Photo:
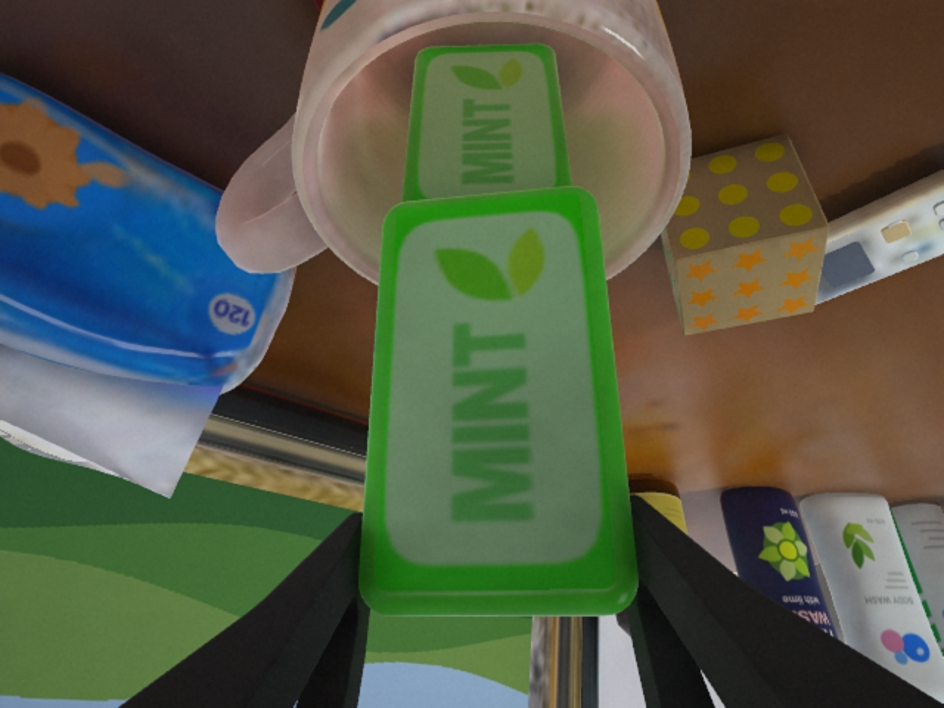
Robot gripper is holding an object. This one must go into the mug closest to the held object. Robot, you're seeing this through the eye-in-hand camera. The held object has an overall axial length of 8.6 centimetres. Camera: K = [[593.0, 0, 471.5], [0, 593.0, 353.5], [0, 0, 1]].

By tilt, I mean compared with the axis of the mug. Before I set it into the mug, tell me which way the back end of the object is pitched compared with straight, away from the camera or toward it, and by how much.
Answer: Away from the camera by 10°
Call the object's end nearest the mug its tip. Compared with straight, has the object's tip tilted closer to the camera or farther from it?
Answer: Closer to the camera.
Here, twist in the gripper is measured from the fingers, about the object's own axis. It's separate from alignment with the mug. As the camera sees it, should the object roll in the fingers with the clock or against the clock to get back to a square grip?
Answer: with the clock
